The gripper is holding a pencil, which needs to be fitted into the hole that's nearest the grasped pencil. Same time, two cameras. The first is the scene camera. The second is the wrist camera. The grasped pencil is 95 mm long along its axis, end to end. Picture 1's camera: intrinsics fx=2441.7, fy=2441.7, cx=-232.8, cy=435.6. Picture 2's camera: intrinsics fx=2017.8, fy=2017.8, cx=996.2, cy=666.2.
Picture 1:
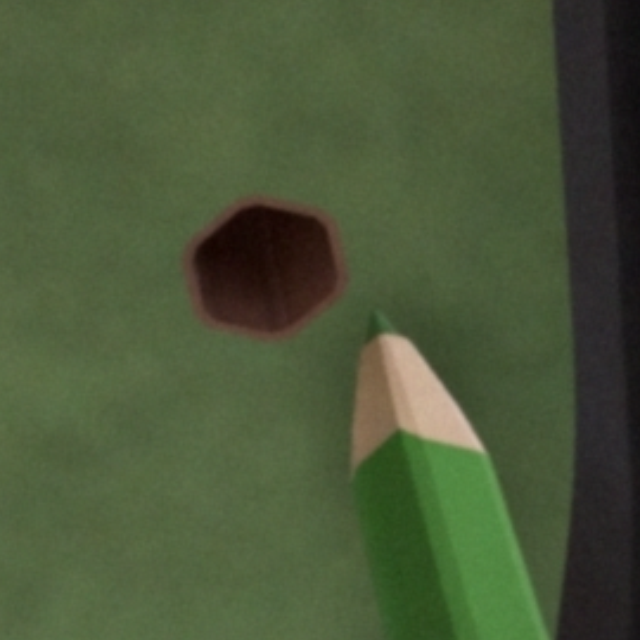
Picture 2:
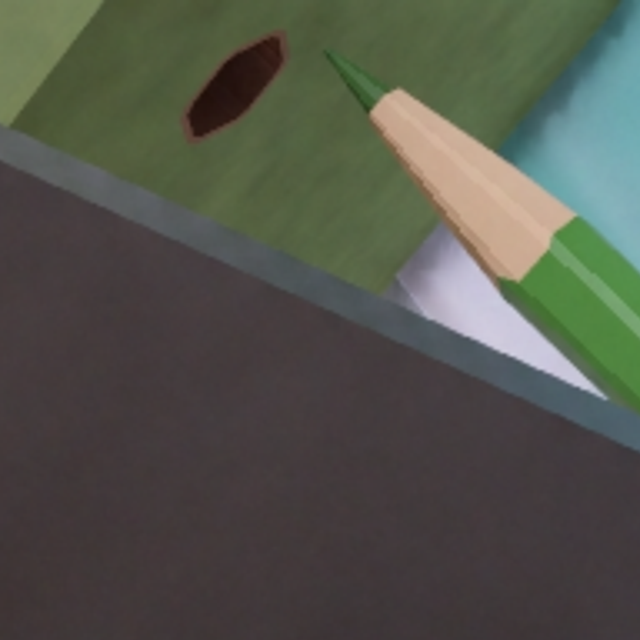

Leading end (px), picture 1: (374, 313)
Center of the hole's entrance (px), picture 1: (264, 269)
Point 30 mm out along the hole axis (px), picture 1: (321, 556)
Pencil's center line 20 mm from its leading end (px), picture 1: (424, 495)
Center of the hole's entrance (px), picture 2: (236, 87)
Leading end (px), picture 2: (326, 50)
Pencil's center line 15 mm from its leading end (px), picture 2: (490, 206)
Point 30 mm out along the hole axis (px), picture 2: (563, 391)
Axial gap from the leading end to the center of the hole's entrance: 3 mm
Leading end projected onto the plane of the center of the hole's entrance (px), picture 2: (289, 15)
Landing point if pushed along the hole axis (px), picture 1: (367, 286)
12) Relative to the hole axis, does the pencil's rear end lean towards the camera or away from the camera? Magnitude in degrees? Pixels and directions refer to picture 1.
1 degree towards
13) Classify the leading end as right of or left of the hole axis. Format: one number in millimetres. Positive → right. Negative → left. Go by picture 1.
6
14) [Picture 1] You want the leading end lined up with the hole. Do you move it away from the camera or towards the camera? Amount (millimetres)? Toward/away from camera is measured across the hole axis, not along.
3 mm towards
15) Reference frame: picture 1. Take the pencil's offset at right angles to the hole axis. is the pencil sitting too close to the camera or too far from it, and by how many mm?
too far from the camera, 3 mm
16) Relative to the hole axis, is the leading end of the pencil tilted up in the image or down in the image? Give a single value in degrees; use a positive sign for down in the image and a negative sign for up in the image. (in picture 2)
-1
